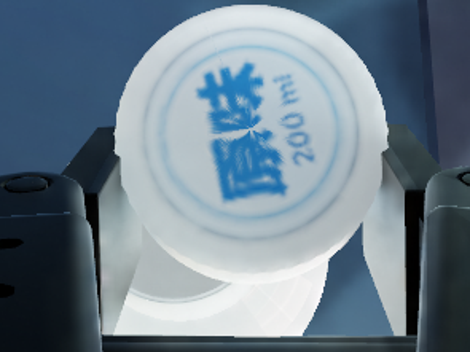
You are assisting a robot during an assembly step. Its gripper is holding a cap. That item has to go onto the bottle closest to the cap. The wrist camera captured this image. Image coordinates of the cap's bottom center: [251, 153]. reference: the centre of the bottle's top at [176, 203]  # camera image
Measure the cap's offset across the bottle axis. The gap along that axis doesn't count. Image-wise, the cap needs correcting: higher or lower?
Lower
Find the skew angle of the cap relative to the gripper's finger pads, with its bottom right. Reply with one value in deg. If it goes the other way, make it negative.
+0.2
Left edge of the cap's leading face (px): [126, 154]
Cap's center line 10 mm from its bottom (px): [250, 139]
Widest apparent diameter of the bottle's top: 205 px
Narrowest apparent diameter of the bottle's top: 197 px
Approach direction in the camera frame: [0.01, 0.40, 0.92]
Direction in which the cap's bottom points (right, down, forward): [0.02, 0.38, 0.93]
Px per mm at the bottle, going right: 6.0
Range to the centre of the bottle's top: 14.6 cm
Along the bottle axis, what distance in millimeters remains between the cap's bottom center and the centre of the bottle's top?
Hard to tell when looking along the axis: probably 0 to 15 mm. A look from the side would settle it.
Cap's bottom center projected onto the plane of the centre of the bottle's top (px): [250, 165]
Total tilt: 1.9 degrees
